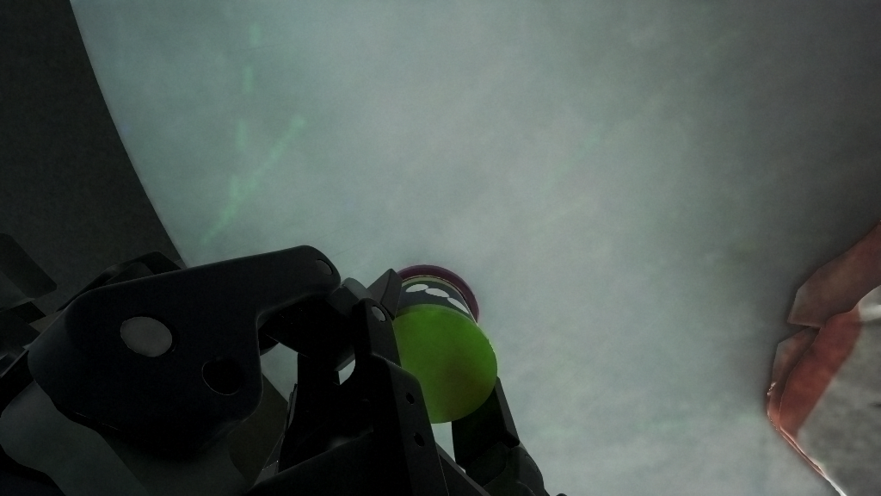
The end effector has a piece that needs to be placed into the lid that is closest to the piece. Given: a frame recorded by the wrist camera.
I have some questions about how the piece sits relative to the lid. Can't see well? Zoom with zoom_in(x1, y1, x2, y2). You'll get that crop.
zoom_in(340, 220, 510, 390)
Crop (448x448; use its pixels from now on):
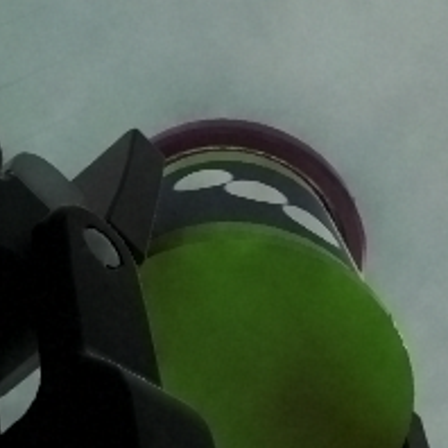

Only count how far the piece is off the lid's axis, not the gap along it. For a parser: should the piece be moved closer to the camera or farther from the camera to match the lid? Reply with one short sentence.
It should be moved farther from the camera.

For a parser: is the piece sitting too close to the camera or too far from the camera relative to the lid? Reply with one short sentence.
It is too close to the camera.

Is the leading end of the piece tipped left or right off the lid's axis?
left

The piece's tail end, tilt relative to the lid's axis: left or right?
right
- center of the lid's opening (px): (230, 253)
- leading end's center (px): (229, 242)
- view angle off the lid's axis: 26°
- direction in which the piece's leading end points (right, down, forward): [-0.02, -0.27, 0.96]

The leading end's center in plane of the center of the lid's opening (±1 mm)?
no
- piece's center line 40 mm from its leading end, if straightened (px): (210, 366)
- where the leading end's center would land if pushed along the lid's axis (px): (231, 230)
